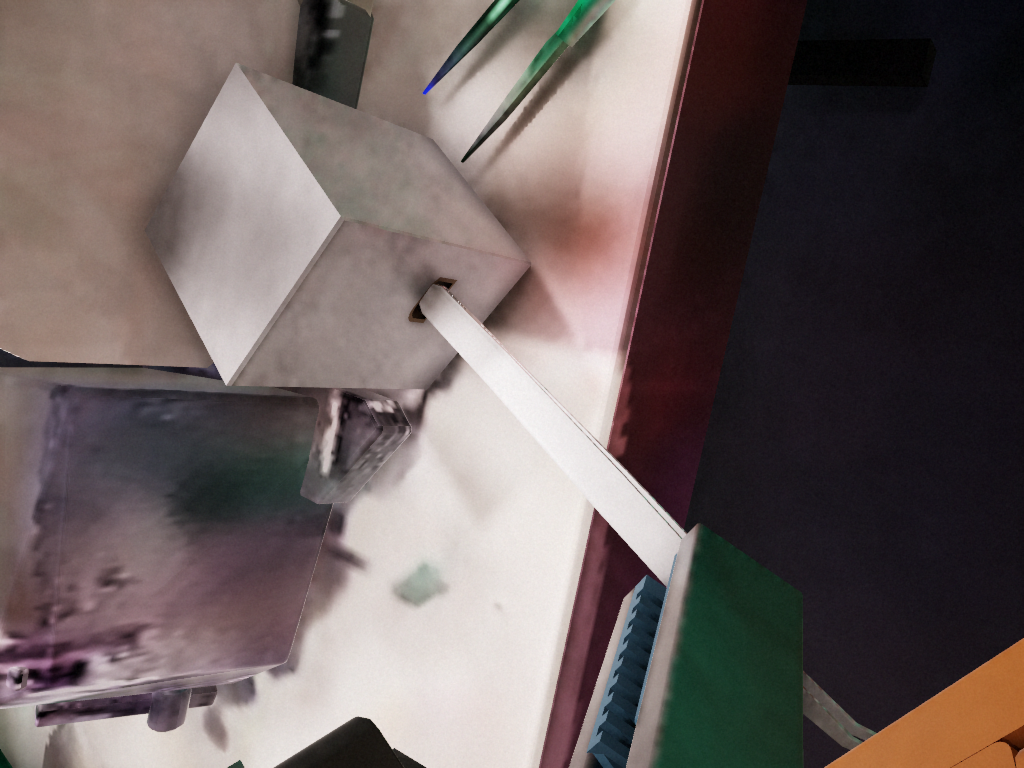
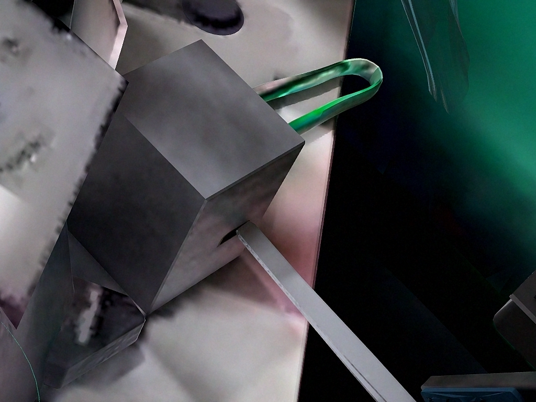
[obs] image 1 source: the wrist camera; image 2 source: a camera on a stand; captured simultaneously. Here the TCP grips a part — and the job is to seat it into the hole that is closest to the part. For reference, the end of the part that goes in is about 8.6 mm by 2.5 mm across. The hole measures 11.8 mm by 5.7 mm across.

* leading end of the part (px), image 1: [427, 294]
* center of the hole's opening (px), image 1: [430, 300]
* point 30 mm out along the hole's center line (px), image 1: [498, 397]
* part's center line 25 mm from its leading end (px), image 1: [498, 368]
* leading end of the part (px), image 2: [242, 225]
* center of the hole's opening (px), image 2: [233, 232]
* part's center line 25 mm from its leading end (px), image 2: [292, 282]
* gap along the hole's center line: 0.5 mm
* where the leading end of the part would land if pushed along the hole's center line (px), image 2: [241, 224]
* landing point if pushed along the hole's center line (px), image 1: [426, 292]
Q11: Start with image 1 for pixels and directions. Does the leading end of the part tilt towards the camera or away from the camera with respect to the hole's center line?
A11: towards
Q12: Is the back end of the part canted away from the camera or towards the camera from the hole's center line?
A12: away
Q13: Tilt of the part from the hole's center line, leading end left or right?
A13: left
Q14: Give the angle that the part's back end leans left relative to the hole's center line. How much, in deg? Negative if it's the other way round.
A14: -8
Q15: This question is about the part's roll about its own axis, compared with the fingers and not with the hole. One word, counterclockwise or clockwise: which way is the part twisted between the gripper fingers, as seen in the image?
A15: clockwise
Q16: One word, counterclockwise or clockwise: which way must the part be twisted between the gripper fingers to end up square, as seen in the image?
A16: counterclockwise
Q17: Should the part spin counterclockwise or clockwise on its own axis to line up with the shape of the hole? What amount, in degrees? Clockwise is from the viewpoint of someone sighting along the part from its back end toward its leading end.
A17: counterclockwise, 1°
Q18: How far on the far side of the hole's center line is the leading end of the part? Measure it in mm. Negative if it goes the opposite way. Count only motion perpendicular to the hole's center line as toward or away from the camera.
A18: -3.7
